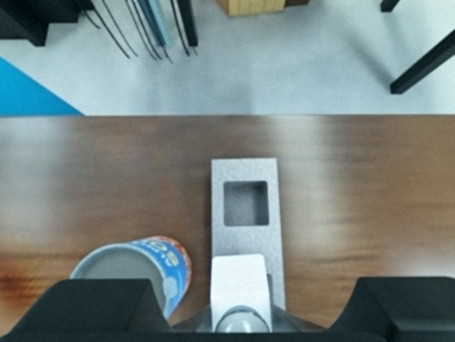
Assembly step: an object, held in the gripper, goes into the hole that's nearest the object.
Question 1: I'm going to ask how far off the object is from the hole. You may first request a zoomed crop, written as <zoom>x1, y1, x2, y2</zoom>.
<zoom>110, 142, 310, 342</zoom>
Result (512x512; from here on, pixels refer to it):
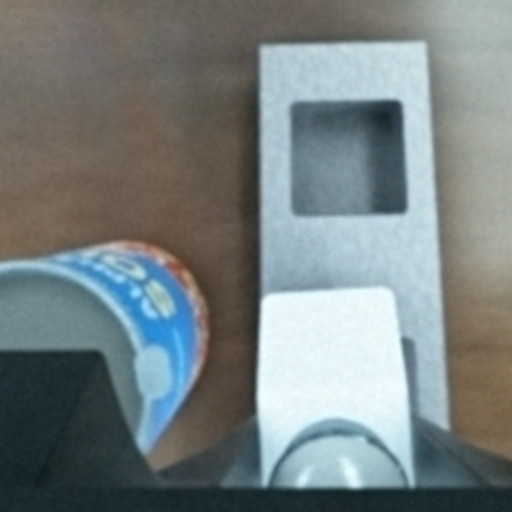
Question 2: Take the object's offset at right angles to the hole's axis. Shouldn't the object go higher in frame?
No
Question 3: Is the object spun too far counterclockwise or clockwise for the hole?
Counterclockwise
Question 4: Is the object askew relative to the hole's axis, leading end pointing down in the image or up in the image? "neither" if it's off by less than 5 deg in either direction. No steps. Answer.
Up
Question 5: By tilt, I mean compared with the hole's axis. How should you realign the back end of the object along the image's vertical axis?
Tilt it up
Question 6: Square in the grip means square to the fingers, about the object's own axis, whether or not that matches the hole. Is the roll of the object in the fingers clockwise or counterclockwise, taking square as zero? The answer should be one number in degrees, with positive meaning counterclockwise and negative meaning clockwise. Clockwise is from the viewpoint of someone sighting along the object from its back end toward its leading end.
3
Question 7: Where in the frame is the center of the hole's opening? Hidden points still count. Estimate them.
x=355, y=404
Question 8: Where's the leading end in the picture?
x=331, y=354
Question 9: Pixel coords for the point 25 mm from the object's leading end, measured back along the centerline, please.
x=333, y=396
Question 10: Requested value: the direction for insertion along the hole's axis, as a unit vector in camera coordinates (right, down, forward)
[0.03, 0.19, 0.98]
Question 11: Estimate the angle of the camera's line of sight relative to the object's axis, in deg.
22
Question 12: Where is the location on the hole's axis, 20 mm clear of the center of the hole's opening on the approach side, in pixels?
x=360, y=428
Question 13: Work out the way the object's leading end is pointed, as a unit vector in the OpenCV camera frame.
[0.03, 0.04, 1.00]
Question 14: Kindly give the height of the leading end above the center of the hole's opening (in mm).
16.1
